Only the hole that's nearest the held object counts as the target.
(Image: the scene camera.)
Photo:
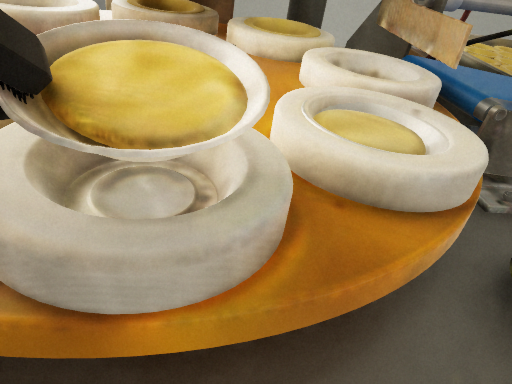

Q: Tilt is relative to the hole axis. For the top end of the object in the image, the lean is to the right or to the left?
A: left
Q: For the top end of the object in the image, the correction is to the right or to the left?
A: right
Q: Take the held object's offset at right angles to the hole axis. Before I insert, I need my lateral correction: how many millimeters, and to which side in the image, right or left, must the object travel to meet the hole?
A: 1.0 mm, left
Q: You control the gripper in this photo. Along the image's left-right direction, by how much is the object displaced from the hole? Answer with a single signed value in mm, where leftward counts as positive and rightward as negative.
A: -1.0 mm
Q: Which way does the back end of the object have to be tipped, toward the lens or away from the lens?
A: Away from the lens
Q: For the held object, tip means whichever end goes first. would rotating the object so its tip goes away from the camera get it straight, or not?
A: no
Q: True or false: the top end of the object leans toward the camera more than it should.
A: True
